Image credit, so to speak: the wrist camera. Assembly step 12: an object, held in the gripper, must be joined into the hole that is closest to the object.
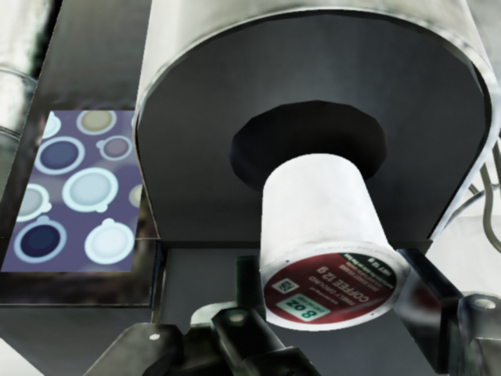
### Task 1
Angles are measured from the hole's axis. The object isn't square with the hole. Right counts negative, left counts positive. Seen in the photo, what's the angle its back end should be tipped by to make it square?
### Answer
3°

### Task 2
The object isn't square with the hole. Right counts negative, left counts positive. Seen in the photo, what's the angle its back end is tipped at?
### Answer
-3°

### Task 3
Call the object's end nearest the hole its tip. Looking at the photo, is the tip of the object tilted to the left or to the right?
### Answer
To the left.

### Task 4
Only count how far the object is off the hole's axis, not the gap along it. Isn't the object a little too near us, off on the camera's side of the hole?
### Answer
No

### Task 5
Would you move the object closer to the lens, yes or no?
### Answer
Yes

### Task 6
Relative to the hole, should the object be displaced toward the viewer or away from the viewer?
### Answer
Toward the viewer

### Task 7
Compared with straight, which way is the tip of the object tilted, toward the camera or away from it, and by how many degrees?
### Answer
Away from the camera, 8°

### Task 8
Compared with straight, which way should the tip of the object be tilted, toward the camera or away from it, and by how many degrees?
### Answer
Toward the camera, 8°

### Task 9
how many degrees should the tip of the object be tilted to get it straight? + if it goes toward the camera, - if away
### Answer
+8°
